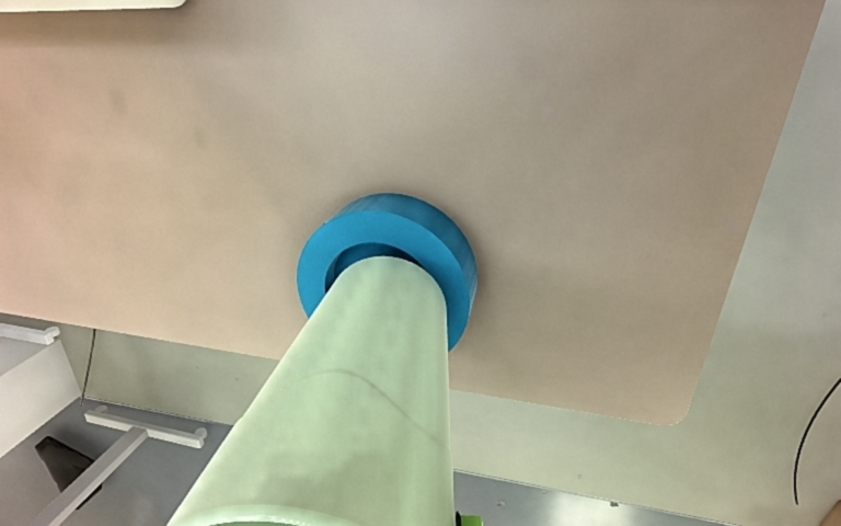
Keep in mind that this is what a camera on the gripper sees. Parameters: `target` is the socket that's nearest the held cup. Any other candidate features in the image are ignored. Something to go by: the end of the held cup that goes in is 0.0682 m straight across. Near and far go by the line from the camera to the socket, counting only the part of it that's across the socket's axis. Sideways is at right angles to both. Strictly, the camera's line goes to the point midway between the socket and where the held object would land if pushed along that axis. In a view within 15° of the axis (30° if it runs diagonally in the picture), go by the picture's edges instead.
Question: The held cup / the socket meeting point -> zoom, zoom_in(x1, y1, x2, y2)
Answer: zoom_in(150, 96, 580, 526)
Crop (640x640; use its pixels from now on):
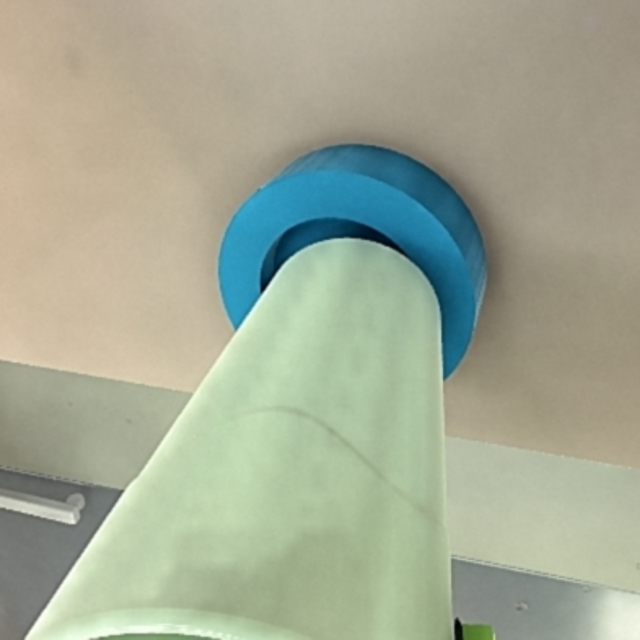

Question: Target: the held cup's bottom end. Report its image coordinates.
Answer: [354, 313]

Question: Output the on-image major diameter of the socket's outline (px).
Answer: 176 px

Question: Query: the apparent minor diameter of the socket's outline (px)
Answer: 145 px

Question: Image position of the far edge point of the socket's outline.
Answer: [306, 357]

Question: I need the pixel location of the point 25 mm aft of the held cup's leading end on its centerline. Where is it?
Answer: [343, 351]

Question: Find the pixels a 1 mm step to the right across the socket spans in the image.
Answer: 2.5

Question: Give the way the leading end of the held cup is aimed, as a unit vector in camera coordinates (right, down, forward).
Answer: [0.09, -0.46, 0.89]

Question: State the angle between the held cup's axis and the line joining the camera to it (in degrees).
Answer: 33.7°

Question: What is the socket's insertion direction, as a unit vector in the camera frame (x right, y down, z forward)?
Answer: [0.23, -0.42, 0.88]

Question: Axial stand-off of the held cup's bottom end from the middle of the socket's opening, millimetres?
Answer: 6 mm

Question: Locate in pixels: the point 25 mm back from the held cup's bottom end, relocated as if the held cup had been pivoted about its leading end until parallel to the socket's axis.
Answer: [333, 348]

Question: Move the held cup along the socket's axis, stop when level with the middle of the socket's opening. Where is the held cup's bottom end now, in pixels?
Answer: [358, 305]

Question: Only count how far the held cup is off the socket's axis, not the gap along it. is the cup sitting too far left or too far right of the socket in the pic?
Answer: too far right

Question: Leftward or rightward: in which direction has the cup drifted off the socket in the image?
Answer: Rightward

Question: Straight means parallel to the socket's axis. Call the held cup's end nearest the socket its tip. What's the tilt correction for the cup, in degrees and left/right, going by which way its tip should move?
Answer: 8.0° right

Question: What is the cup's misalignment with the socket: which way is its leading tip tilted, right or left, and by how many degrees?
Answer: Left, 8.0 degrees
